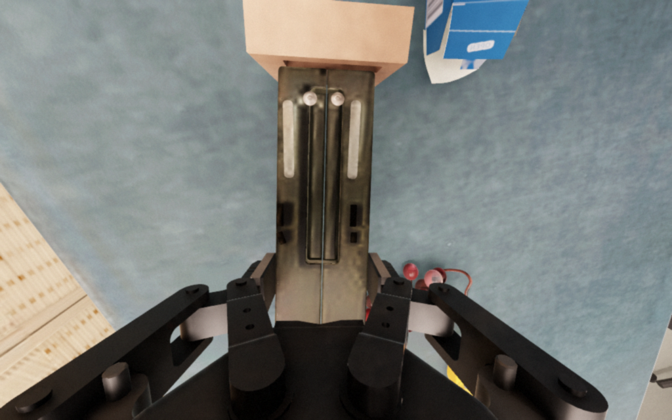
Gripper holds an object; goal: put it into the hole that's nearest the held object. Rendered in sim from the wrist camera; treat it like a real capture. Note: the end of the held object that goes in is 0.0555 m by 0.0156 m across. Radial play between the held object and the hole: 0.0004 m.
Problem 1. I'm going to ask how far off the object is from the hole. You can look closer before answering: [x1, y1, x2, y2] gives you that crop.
[50, 0, 460, 410]
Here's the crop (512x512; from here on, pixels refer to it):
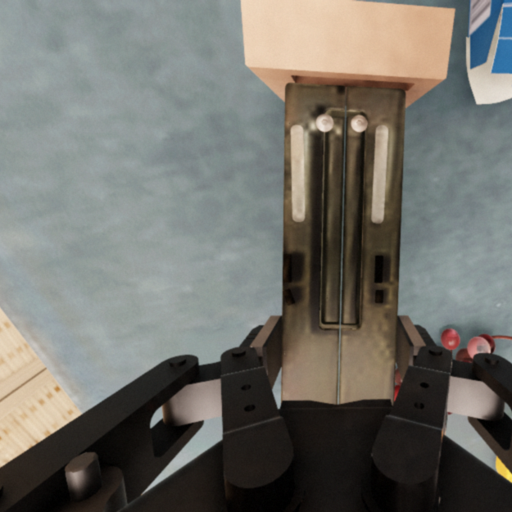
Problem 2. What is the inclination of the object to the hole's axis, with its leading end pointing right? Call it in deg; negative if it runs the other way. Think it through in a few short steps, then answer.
Leading end at (346, 93)
50 mm back along its center line: (343, 198)
If it were straight, that would be at (343, 198)
The difference has a component of 0.6 px right
At about 1.94 px/mm, that's 0.6 / 1.94 = 0.3 mm
Its rear end leans asin(0.3 / 50) = 0° that way
Answer: 0
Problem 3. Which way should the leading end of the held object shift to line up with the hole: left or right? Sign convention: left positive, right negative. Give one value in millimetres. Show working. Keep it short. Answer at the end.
Leading end at (346, 93), hole at (353, 83)
Gap along the axis ≈ 4.2 mm
Pushed straight in, it lands at (346, 83)
Its miss has a component of 6.8 px left
Scale that way ≈ 2.1 px/mm
Offset = 6.8 / 2.1 = 3.2 mm
Answer: -3.2
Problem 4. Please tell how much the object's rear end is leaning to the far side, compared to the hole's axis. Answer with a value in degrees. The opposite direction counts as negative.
-16
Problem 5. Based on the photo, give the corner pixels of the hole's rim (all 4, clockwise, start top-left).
(290, 75), (415, 83), (407, 90), (295, 83)
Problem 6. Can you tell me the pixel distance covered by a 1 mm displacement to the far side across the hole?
0.5
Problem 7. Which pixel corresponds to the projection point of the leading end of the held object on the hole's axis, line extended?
(352, 93)
